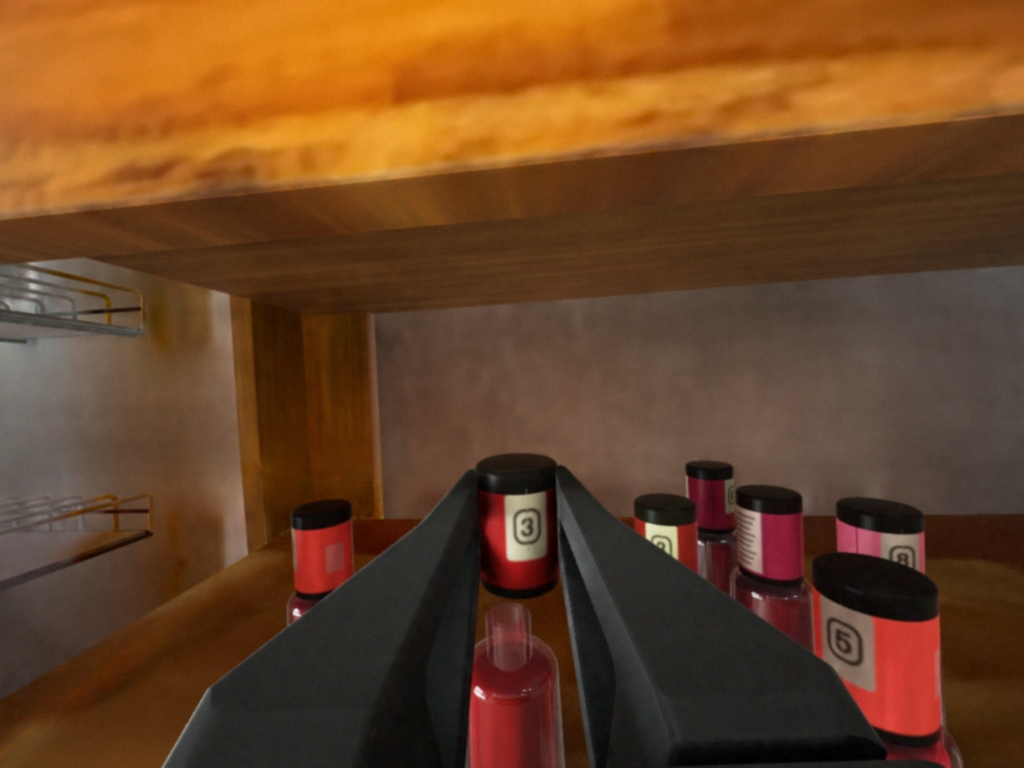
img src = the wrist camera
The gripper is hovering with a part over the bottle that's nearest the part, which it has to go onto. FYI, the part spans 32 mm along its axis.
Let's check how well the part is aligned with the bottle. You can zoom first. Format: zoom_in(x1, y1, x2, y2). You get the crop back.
zoom_in(310, 410, 600, 700)
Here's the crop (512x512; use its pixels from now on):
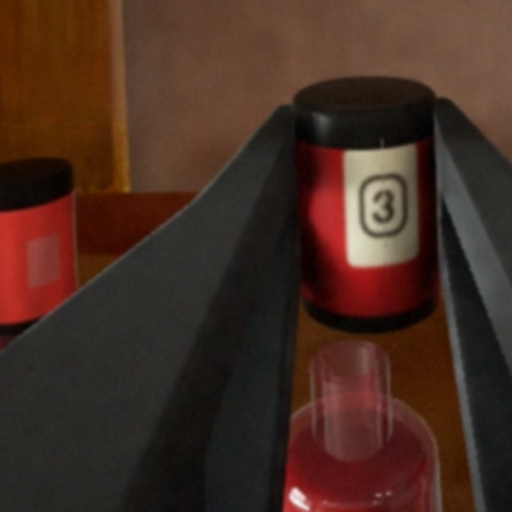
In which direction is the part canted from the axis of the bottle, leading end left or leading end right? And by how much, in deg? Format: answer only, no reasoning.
0°
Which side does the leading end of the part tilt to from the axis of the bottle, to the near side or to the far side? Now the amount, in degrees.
3° to the far side
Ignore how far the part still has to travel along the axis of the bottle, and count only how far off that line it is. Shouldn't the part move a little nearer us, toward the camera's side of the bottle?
No
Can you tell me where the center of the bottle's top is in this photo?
(349, 361)
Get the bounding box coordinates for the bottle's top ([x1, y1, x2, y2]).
[309, 339, 389, 385]
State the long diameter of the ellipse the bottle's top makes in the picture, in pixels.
80
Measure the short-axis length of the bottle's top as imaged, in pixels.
46
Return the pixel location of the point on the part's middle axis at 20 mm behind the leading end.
(366, 167)
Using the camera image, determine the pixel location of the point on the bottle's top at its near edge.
(349, 385)
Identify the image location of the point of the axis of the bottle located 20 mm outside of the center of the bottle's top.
(344, 240)
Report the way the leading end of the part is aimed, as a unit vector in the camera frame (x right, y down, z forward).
[0.03, 1.00, 0.06]
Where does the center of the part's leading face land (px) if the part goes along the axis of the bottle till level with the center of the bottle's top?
(374, 385)
